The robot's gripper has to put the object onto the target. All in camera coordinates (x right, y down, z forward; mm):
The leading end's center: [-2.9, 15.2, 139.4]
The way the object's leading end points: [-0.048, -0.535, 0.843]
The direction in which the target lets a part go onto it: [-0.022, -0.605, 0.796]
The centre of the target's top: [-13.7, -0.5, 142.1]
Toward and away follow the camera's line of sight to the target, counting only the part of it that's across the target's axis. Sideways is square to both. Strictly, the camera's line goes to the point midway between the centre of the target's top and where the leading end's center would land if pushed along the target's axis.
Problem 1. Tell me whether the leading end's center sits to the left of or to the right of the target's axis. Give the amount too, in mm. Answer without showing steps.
right, 11.2 mm

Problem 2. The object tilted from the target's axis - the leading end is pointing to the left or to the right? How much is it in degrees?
left, 1°

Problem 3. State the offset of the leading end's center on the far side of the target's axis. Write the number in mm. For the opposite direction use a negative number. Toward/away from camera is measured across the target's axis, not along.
10.1

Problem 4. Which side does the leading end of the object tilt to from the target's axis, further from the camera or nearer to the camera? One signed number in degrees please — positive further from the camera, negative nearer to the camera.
5
